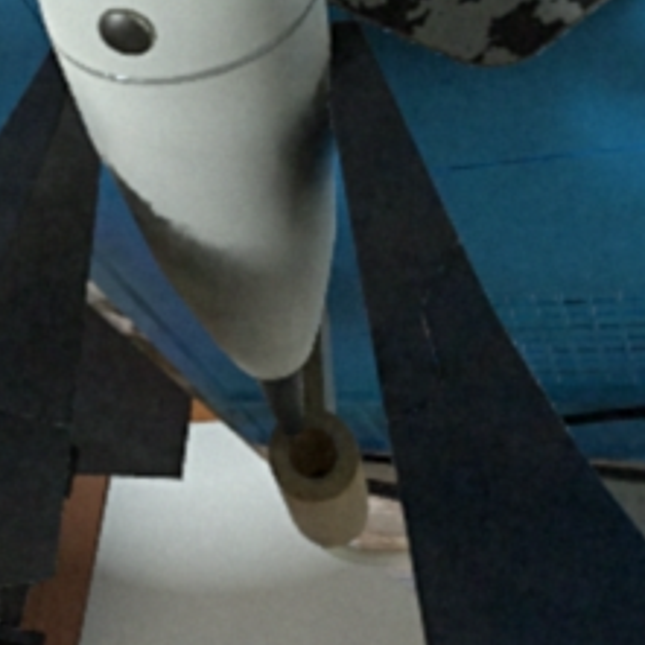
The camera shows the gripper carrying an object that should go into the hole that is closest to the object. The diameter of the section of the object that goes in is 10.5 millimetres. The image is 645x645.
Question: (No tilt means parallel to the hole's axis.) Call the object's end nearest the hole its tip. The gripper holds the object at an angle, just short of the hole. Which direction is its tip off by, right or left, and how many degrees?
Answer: Left, 2.0 degrees

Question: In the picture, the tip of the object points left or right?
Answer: left

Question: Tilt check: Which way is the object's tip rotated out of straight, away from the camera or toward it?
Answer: The tip is rotated 2.2° toward the camera.

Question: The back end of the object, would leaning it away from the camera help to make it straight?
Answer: No

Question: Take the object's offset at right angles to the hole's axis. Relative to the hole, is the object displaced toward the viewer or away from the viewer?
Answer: Away from the viewer

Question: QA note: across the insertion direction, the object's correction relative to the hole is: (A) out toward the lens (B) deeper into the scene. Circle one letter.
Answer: A

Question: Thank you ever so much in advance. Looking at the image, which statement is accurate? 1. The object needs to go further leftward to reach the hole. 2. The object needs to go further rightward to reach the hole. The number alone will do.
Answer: 2

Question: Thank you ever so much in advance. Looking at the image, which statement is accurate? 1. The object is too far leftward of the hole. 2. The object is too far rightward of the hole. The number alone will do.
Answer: 1

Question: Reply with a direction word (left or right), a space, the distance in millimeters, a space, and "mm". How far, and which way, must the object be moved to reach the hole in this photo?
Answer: right 3 mm
